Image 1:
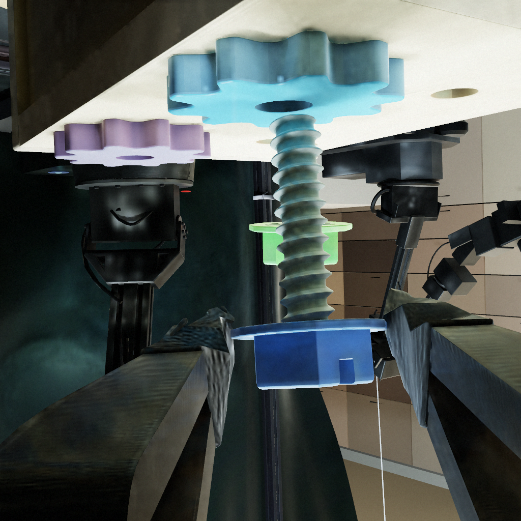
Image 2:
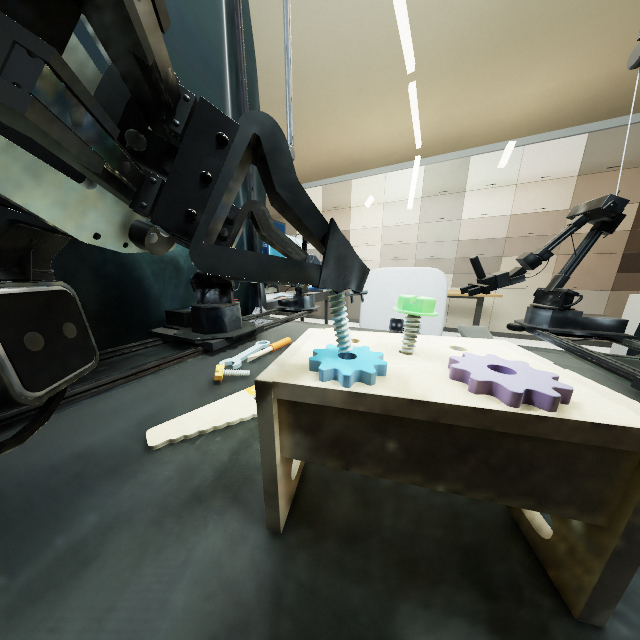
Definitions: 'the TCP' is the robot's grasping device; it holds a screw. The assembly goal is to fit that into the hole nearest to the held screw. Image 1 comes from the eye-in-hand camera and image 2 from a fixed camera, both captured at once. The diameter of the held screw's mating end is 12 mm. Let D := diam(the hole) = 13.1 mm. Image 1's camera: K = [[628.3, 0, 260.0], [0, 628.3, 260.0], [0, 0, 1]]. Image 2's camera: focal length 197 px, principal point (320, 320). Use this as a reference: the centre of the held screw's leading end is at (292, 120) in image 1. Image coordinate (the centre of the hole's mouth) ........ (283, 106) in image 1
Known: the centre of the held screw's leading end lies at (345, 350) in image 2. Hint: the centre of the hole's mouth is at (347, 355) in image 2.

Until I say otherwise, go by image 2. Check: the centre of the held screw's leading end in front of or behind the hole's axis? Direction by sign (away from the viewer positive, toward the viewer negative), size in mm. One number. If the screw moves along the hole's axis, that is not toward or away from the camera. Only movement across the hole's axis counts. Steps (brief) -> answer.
Image 2: leading end at (345, 350), hole at (347, 355)
Image 1: leading end at (292, 120), hole at (283, 106)
Let g be the gap along the axis, d the offset away from image 2's camera, and s the offset to the right in image 2
s ≈ -1.2 mm
In image 2 it looks 3.6 mm out along the axis: 0.92 g + 0.39 d = 3.6
In image 1 it looks 1.8 mm across the axis (right is positive): 0.86 d - 0.51 s = 1.8
Solving: g = 3.3 mm, d = 1.4 mm
=> 1.4
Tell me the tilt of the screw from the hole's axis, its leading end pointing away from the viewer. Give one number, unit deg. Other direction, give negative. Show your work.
If it were straight, the screw would be seen about 69° from end-on
It's seen about 65° from end-on
Its rear end leans 69 - 65 = 4° toward the viewer, so its leading end points away from the viewer
=> 4
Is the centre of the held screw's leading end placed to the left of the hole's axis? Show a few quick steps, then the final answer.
Leading end at (345, 350), hole at (347, 355)
Gap along the axis ≈ 3.3 mm
Pushed straight in, it lands at (345, 354)
Its miss has a component of 1.8 px to the left
Scale that way ≈ 1.43 px/mm
Offset = 1.8 / 1.43 = 1.3 mm
=> yes
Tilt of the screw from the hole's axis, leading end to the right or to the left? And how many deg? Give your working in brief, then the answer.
Leading end at (345, 350)
30 mm back along its center line: (338, 309)
If it were straight, that would be at (347, 308)
The difference has a component of 8.4 px to the left
At about 1.51 px/mm, that's 8.4 / 1.51 = 5.6 mm
Its rear end leans asin(5.6 / 30) = 11° that way, so its leading end points to the right
=> right, 11 degrees
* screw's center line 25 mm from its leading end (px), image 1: (299, 227)
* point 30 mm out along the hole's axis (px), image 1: (288, 237)
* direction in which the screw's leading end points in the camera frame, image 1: [-0.06, -0.99, 0.16]
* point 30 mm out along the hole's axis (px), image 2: (348, 313)
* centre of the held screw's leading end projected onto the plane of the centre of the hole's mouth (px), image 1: (291, 106)
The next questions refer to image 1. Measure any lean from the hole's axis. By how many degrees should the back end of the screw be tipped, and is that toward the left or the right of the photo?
2°, toward the left.
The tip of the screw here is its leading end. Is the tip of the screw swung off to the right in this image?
No.
